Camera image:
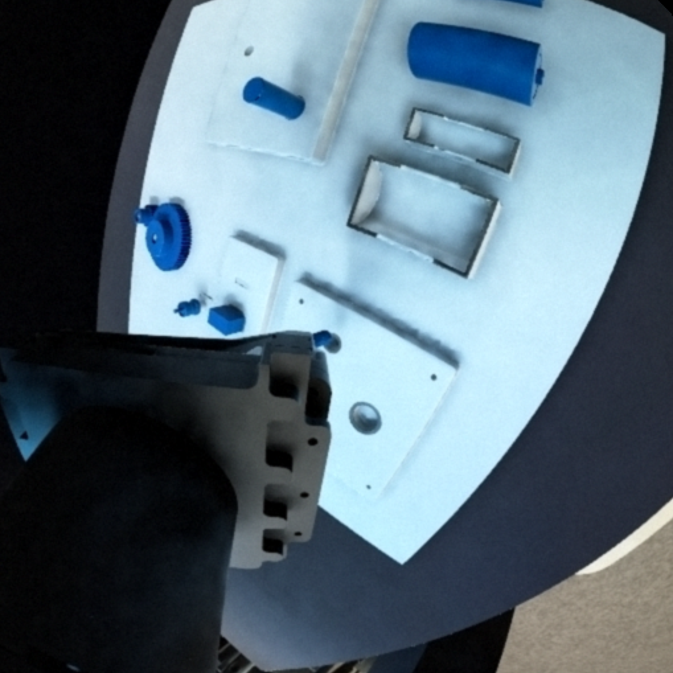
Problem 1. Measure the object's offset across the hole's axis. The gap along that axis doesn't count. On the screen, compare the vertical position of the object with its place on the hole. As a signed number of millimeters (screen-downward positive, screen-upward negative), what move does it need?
+5 mm
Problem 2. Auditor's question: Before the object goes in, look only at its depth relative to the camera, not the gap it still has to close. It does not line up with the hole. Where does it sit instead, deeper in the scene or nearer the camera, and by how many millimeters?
Nearer the camera, 5 mm
